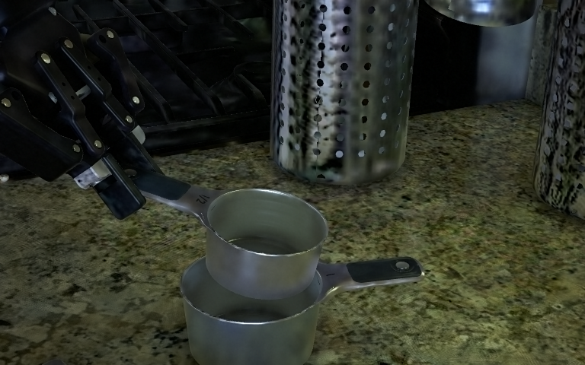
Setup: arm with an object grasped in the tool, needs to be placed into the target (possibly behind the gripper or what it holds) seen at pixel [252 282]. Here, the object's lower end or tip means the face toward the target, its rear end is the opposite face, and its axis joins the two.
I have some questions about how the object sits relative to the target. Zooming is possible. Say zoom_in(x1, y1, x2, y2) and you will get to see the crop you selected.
zoom_in(110, 85, 390, 365)
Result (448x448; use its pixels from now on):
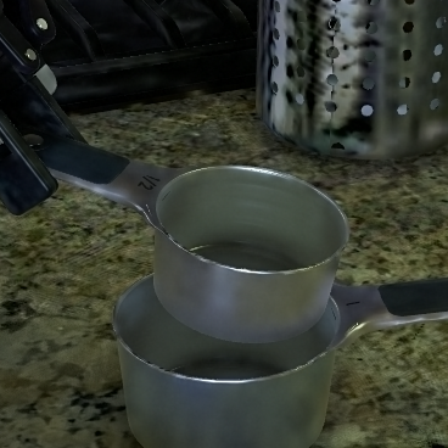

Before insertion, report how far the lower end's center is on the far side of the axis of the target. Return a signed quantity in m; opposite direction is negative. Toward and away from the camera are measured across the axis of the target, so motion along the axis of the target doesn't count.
0.0047

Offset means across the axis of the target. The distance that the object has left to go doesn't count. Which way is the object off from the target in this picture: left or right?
right

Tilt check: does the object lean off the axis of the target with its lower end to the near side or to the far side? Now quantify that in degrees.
Far side, 3.4 deg

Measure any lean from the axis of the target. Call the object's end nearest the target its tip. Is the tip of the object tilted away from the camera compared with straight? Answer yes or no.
yes

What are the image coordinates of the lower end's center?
(239, 292)

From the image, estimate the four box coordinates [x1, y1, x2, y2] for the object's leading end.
[154, 244, 325, 345]

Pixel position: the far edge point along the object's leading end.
(240, 245)

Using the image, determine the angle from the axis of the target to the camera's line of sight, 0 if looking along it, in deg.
57.7 deg

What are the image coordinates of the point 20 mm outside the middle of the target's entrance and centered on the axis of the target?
(228, 269)

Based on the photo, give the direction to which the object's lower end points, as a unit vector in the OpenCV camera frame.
[-0.15, 0.86, 0.49]

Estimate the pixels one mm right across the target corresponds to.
2.7

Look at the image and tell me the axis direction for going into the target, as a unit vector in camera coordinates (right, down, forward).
[-0.03, 0.90, 0.45]

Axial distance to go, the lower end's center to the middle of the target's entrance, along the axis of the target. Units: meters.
0.0070 m

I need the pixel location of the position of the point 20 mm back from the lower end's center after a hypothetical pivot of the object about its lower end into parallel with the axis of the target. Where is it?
(240, 246)

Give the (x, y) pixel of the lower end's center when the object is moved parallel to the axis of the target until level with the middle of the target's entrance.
(239, 308)
